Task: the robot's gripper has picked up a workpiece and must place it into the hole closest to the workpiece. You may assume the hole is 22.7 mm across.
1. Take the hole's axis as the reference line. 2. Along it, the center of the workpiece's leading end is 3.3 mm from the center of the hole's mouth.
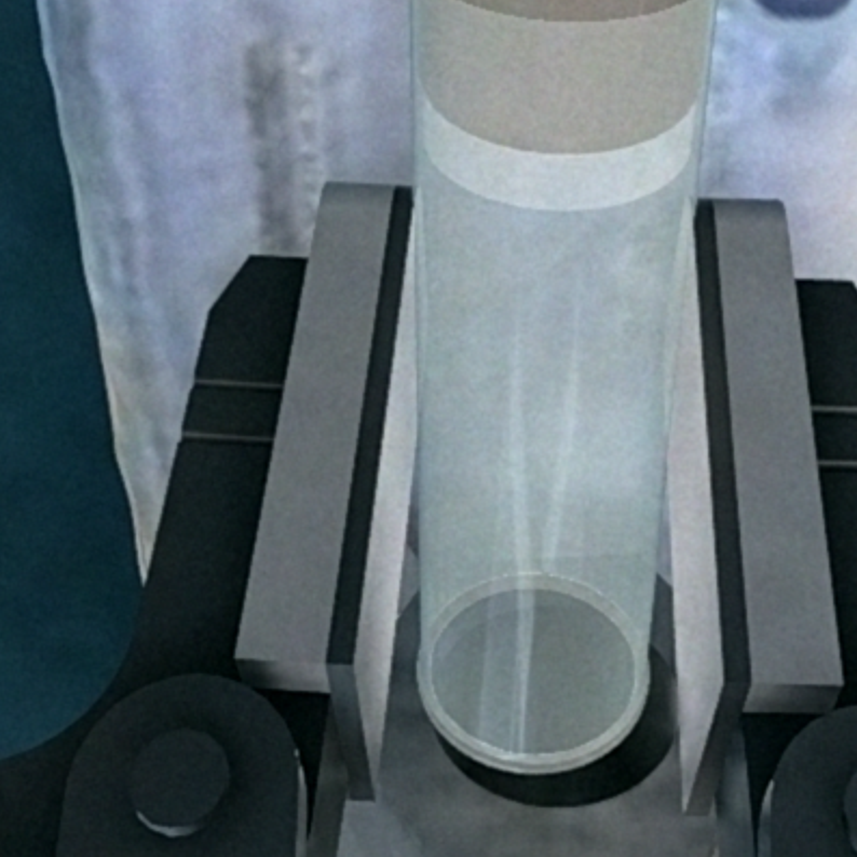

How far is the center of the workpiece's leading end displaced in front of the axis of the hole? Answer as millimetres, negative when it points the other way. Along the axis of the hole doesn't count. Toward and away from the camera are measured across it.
0

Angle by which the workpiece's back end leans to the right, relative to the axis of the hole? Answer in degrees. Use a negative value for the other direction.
+1

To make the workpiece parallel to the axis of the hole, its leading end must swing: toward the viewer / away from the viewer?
Toward

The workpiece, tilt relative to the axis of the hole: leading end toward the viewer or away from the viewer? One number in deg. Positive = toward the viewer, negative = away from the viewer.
-4
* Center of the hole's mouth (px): (555, 699)
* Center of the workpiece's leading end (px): (532, 672)
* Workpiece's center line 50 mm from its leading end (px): (553, 221)
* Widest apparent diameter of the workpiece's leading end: 231 px
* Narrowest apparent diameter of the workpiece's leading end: 193 px
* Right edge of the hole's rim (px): (680, 703)
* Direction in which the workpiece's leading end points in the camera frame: [-0.03, 0.83, 0.55]
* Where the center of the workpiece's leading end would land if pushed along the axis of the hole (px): (532, 697)
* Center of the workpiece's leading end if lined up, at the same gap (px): (555, 673)
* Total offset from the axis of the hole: 2 mm
